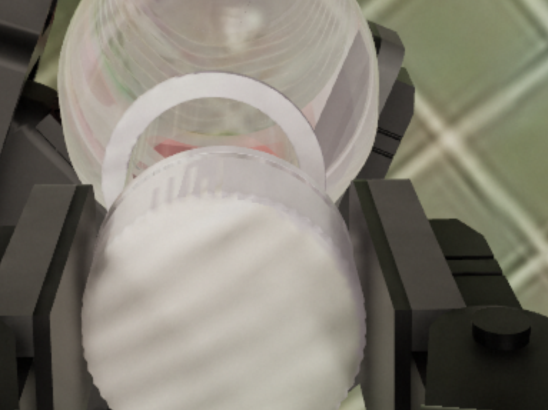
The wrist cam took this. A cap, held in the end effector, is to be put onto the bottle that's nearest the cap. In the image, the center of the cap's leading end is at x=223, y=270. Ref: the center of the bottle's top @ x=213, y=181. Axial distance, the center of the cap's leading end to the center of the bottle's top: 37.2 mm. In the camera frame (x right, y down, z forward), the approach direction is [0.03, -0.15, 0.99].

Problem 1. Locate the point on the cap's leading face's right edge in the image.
x=355, y=275

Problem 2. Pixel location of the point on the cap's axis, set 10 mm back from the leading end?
x=223, y=308

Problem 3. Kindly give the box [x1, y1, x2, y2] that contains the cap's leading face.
[94, 145, 354, 392]

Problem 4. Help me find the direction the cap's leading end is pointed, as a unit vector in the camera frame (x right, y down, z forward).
[0.02, -0.15, 0.99]

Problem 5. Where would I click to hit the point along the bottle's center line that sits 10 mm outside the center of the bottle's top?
x=212, y=206

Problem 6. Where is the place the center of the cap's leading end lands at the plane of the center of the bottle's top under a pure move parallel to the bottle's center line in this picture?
x=225, y=165

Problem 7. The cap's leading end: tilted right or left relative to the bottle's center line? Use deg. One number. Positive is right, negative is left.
-0.2

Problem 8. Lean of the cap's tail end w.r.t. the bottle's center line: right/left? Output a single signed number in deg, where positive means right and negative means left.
0.2

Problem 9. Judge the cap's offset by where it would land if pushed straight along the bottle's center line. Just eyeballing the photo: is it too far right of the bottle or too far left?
It's too far right.

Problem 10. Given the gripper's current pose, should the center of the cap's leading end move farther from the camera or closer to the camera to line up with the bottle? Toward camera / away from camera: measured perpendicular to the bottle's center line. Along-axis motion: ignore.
Farther

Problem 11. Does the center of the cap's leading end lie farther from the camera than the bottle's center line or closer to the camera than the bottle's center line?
Closer

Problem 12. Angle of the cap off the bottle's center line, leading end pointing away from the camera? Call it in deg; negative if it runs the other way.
-0.2
